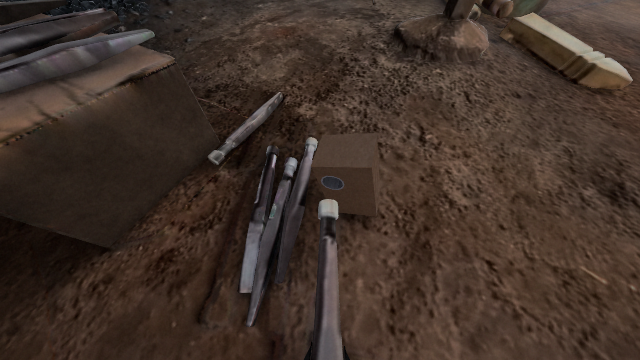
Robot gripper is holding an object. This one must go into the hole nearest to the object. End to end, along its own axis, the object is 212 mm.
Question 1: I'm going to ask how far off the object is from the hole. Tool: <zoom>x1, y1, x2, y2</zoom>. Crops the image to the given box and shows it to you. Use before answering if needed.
<zoom>280, 170, 410, 300</zoom>
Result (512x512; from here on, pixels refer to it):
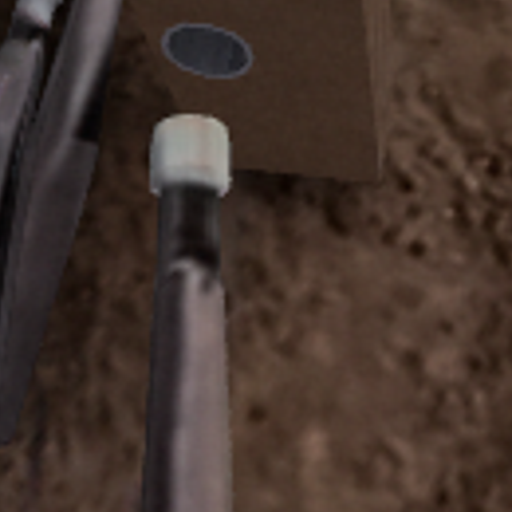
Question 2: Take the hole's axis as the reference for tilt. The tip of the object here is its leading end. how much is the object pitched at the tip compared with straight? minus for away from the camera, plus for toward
-7°
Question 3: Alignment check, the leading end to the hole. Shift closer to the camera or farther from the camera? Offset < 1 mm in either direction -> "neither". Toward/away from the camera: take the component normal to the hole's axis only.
closer
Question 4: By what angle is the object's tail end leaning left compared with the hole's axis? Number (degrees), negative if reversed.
-12
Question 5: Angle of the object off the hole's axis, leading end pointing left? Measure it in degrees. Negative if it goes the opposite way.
12
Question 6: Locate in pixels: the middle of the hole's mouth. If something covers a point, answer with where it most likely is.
[206, 51]
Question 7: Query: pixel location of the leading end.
[190, 130]
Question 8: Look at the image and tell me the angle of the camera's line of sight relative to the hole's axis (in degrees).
56
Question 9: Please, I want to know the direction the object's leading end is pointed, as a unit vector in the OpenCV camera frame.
[0.04, -0.76, 0.65]
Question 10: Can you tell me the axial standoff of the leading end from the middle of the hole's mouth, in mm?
22.4
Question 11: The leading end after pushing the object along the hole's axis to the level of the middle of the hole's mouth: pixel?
[209, 62]
